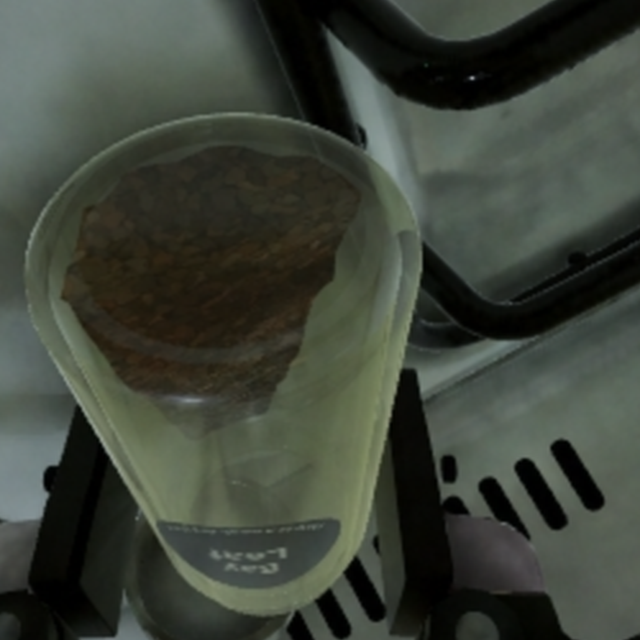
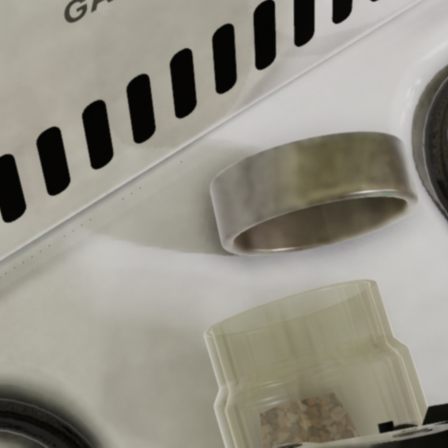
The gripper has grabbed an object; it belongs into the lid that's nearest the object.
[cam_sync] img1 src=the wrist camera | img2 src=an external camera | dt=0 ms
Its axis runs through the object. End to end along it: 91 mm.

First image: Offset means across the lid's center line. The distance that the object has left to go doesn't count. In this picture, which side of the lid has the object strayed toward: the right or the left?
It has strayed toward the right.

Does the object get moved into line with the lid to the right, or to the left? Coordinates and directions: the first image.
left

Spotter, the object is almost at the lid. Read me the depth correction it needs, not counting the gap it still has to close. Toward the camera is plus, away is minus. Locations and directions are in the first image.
+1.6 mm

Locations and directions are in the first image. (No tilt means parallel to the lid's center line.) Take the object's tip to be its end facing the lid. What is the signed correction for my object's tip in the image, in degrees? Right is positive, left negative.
-5°

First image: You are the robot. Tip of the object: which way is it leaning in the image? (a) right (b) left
a

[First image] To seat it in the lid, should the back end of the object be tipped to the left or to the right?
right
